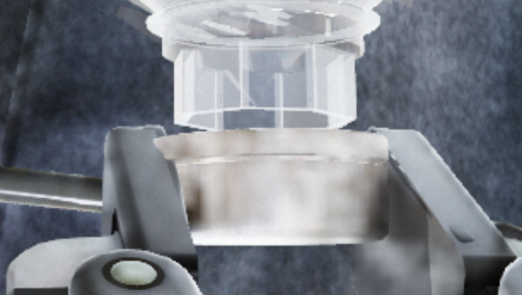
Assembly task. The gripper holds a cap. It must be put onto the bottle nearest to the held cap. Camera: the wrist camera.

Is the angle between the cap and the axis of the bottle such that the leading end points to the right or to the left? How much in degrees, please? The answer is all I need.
Left, 1.2 deg
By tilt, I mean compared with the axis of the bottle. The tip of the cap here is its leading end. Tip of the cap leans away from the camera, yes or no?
No
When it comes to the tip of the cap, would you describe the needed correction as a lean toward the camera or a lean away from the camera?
Away
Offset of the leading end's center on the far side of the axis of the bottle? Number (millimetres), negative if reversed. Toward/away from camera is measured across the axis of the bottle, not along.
-7.0
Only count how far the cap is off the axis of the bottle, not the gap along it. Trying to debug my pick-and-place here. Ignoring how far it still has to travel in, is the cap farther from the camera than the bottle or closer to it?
Closer
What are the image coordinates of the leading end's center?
(266, 141)
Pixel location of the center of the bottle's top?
(263, 121)
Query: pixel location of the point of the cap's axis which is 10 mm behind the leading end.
(269, 225)
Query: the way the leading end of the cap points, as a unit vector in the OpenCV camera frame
[0.00, -0.97, 0.24]
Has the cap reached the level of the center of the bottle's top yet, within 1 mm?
No
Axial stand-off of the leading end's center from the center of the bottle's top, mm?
3.5 mm
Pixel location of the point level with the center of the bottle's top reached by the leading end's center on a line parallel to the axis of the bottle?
(265, 112)
